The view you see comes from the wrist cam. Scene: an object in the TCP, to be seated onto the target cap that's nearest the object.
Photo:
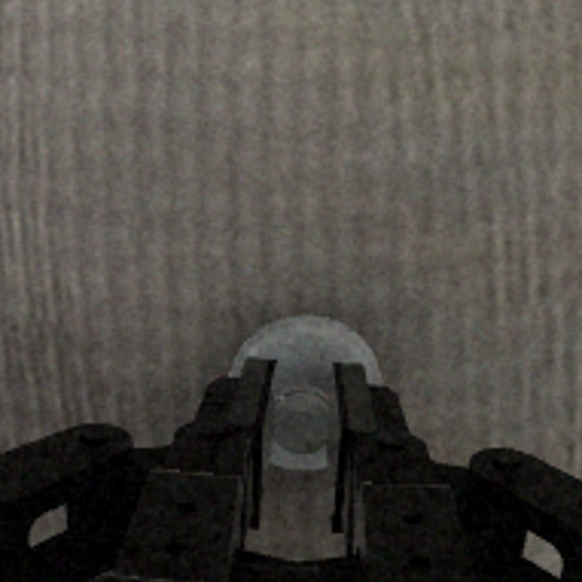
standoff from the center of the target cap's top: 4 mm
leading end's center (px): [302, 410]
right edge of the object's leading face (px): [333, 412]
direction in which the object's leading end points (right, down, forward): [0.00, -0.19, 0.98]
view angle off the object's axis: 31°
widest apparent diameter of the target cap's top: 155 px
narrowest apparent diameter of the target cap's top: 141 px
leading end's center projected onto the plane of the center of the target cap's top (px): [303, 403]
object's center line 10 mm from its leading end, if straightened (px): [301, 426]
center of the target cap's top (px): [303, 403]
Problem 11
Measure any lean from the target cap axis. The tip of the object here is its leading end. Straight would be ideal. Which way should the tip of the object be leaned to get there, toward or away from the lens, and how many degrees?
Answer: Away from the lens, 9°
